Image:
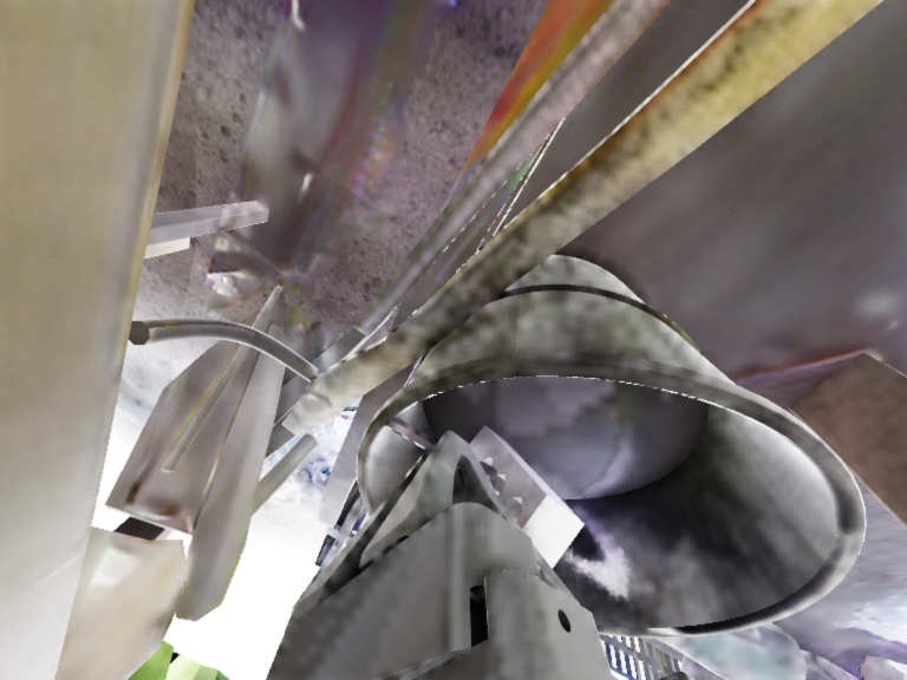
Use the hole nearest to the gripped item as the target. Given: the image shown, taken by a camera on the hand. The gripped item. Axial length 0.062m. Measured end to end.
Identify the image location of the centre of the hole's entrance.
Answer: [496, 485]
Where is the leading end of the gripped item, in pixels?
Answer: [489, 479]
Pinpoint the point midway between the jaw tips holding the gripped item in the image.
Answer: [449, 445]
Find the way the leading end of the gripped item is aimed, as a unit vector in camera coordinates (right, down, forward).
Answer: [0.74, 0.57, 0.35]
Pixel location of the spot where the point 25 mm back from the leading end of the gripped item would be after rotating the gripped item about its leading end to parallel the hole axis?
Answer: [451, 450]
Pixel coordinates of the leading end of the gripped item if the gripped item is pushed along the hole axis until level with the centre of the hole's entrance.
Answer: [503, 490]
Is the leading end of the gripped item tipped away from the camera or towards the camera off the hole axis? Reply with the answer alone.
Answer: away
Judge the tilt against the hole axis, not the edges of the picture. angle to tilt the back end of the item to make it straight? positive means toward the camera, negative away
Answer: -11.4°
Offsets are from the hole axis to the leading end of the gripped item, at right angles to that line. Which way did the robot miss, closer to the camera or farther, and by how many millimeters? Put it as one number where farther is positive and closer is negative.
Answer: -8.0 mm
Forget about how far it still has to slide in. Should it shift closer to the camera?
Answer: No
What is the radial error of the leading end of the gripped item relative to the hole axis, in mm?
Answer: 8.0 mm
